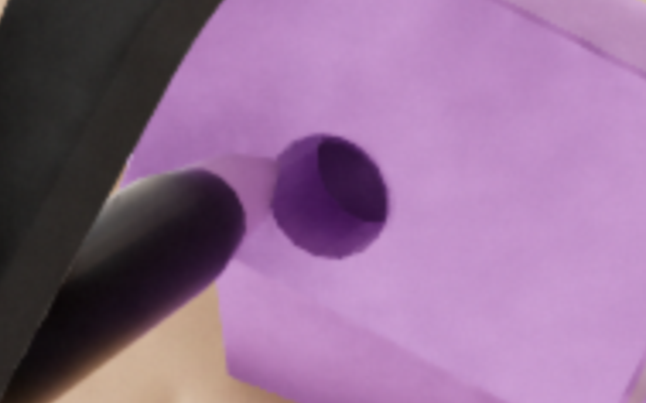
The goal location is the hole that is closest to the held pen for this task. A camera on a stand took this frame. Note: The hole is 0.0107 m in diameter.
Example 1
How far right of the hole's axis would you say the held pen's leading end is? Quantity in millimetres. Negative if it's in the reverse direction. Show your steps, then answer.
Leading end at (281, 160), hole at (327, 196)
Gap along the axis ≈ 0.2 mm
Pushed straight in, it lands at (282, 159)
Its miss has a component of 43.9 px left
Scale that way ≈ 11.25 px/mm
Offset = 43.9 / 11.25 = 3.9 mm
Answer: -3.9

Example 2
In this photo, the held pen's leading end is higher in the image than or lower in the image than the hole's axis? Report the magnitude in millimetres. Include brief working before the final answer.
Leading end at (281, 160), hole at (327, 196)
Gap along the axis ≈ 0.2 mm
Pushed straight in, it lands at (282, 159)
Its miss has a component of 34.5 px up in the image
Scale that way ≈ 11.65 px/mm
Offset = 34.5 / 11.65 = 3.0 mm
Answer: 3.0 mm higher

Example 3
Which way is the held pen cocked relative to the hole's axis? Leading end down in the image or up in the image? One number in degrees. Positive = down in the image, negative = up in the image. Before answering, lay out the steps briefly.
Leading end at (281, 160)
30 mm back along its center line: (106, 279)
If it were straight, that would be at (123, 258)
The difference has a component of 23.2 px down in the image
At about 13.26 px/mm, that's 23.2 / 13.26 = 1.7 mm
Its rear end leans asin(1.7 / 30) = 3° that way, so its leading end points up in the image
Answer: -3

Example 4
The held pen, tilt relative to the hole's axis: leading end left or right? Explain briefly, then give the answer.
Leading end at (281, 160)
30 mm back along its center line: (106, 279)
If it were straight, that would be at (123, 258)
The difference has a component of 18.7 px left
At about 12.72 px/mm, that's 18.7 / 12.72 = 1.5 mm
Its rear end leans asin(1.5 / 30) = 3° that way, so its leading end points right
Answer: Right
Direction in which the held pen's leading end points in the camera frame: [0.28, -0.39, 0.88]
